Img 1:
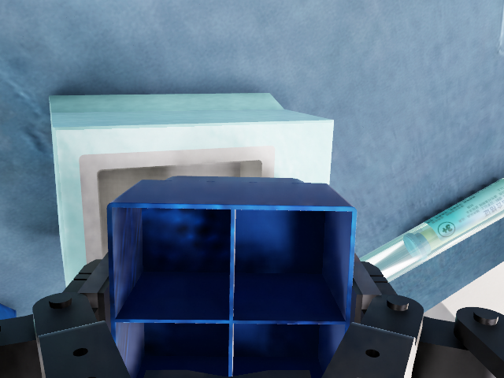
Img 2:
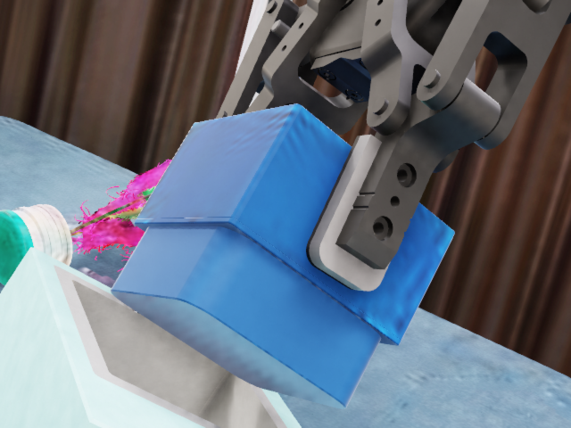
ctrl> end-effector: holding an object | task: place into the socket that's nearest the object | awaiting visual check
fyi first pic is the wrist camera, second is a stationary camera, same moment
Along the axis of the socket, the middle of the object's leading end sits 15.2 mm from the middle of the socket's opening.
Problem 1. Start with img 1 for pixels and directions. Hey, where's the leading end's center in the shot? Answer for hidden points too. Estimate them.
(233, 252)

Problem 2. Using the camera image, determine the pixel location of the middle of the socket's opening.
(186, 243)

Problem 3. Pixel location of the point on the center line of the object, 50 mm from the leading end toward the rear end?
(231, 306)

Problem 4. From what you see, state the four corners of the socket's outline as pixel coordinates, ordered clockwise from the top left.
(96, 169), (262, 159), (257, 301), (106, 330)

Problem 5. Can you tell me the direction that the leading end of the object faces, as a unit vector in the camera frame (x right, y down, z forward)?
[-0.03, -0.18, 0.98]

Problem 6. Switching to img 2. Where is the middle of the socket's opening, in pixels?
(181, 368)

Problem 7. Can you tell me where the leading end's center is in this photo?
(223, 348)

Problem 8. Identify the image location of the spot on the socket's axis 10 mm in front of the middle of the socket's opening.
(200, 341)

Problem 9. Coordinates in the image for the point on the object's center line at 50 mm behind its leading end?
(304, 202)

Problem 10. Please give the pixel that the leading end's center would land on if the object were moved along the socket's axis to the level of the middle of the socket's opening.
(194, 391)

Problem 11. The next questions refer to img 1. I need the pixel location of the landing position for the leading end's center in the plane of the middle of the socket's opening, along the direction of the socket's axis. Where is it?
(221, 238)

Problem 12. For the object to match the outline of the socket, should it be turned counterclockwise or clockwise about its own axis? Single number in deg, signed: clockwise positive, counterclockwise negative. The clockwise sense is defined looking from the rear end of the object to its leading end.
-1

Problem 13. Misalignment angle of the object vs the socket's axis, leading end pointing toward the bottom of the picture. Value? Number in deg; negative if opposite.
6

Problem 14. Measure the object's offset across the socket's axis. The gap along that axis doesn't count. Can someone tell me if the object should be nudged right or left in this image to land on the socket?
It should be nudged left.

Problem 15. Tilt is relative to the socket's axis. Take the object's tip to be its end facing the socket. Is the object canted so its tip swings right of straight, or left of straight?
Right
